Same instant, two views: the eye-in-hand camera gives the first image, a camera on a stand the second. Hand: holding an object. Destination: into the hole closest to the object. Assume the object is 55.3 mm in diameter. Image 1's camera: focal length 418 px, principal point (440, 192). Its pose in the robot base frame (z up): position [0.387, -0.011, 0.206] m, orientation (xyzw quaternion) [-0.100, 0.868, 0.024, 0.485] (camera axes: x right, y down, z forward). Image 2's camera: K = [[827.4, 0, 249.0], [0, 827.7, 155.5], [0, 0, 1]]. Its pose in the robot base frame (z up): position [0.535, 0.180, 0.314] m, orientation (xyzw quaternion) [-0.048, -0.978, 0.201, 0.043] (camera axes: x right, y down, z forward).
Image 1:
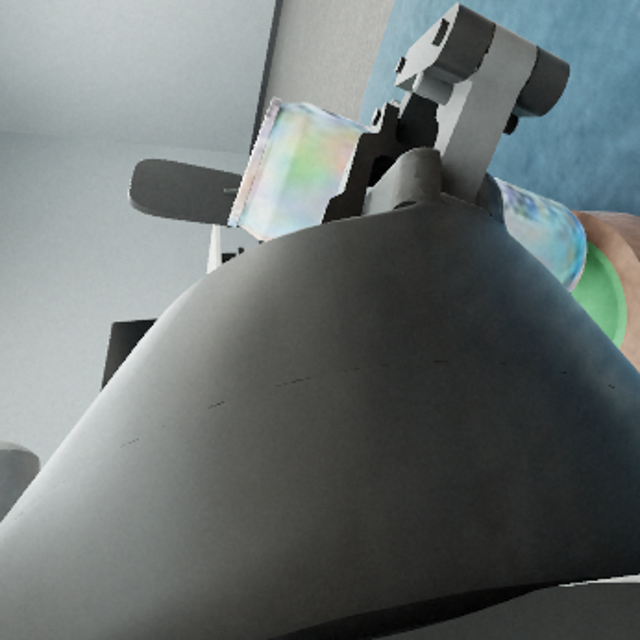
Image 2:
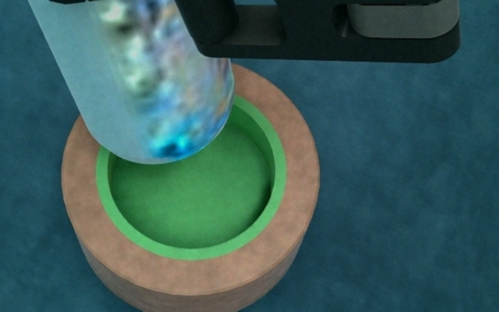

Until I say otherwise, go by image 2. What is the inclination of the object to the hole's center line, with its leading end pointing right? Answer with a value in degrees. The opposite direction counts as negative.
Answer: 10
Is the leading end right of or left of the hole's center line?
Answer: Left
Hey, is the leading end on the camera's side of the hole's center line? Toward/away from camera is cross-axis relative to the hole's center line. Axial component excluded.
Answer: No
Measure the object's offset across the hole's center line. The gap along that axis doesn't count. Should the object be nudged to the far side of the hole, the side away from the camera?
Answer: No
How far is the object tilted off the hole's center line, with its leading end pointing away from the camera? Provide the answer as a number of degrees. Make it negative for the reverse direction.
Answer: -13
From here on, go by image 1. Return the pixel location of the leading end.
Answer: (549, 257)
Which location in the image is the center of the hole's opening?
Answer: (565, 301)
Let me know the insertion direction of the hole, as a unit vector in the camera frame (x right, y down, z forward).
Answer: [0.85, 0.06, 0.53]
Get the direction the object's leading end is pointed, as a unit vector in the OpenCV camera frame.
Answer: [0.86, 0.31, 0.40]
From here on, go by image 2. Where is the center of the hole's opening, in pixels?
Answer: (191, 168)
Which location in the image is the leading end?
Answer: (162, 108)
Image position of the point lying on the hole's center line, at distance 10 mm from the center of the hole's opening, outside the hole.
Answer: (192, 157)
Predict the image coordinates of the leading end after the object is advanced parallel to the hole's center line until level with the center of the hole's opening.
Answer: (163, 118)
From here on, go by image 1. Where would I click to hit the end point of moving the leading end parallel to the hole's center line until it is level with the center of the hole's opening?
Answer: (560, 256)
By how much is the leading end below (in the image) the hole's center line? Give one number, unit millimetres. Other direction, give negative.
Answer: -23
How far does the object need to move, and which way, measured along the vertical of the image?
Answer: 23 mm toward the bottom
